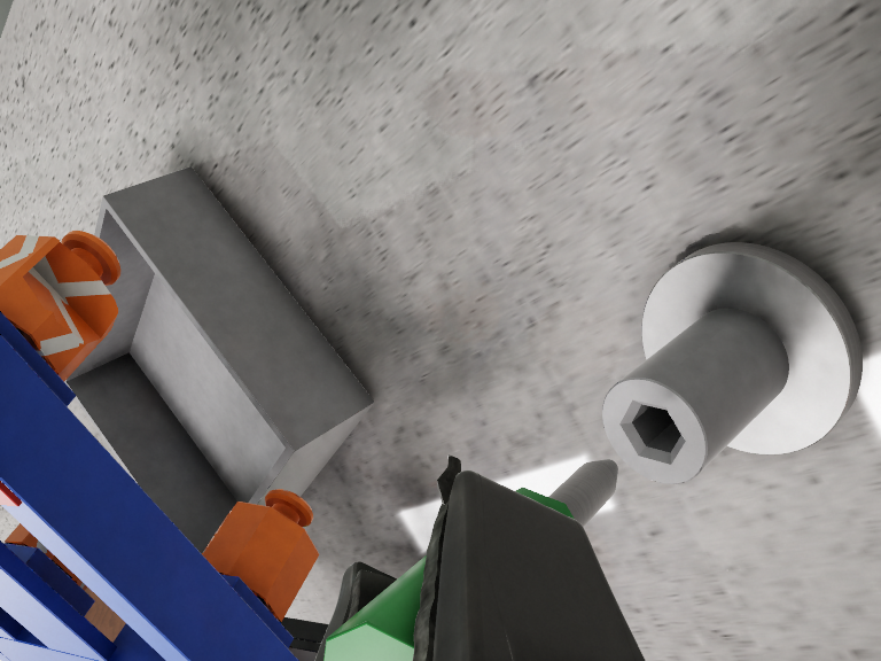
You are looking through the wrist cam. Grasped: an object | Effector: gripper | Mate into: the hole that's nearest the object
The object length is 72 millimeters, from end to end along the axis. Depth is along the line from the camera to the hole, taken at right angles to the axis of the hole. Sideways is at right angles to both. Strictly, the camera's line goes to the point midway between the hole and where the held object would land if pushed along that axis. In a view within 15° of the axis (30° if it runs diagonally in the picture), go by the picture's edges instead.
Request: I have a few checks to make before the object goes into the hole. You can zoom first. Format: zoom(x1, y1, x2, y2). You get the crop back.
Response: zoom(480, 340, 750, 610)
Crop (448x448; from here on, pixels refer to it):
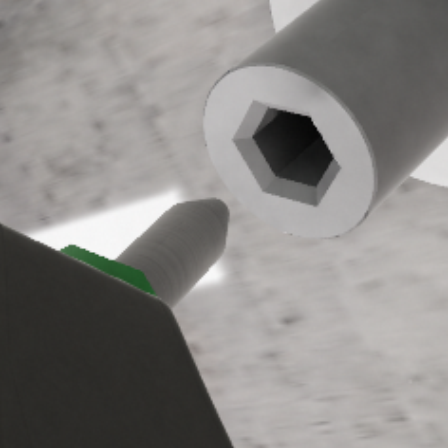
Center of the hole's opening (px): (285, 153)
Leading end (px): (215, 211)
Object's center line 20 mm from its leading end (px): (143, 284)
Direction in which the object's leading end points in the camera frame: [0.49, -0.22, 0.84]
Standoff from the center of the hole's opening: 15 mm
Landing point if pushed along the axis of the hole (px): (293, 143)
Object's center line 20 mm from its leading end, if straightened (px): (100, 312)
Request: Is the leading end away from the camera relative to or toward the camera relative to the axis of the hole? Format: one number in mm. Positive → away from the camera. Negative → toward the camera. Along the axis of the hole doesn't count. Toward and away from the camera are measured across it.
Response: -2
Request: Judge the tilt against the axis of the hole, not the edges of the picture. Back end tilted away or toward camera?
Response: toward
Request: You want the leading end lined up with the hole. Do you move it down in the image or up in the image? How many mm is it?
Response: 0 mm
